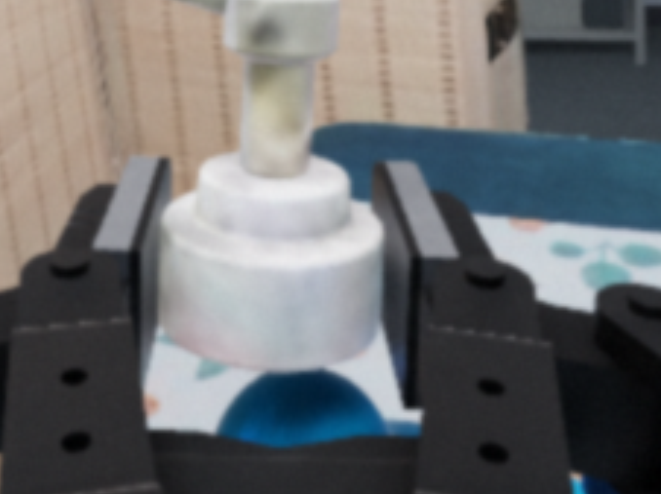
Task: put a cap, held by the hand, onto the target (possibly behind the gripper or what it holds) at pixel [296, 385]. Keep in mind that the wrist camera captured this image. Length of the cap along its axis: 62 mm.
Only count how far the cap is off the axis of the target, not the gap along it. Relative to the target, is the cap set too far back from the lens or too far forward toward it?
Too far back from the lens, 5.8 mm.

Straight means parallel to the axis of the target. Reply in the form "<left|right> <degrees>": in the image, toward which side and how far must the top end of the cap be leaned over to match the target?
left 7.8

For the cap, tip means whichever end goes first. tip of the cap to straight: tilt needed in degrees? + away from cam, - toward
+6.8°

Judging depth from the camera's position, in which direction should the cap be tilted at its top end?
Toward the camera's position

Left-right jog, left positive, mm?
-3.6 mm
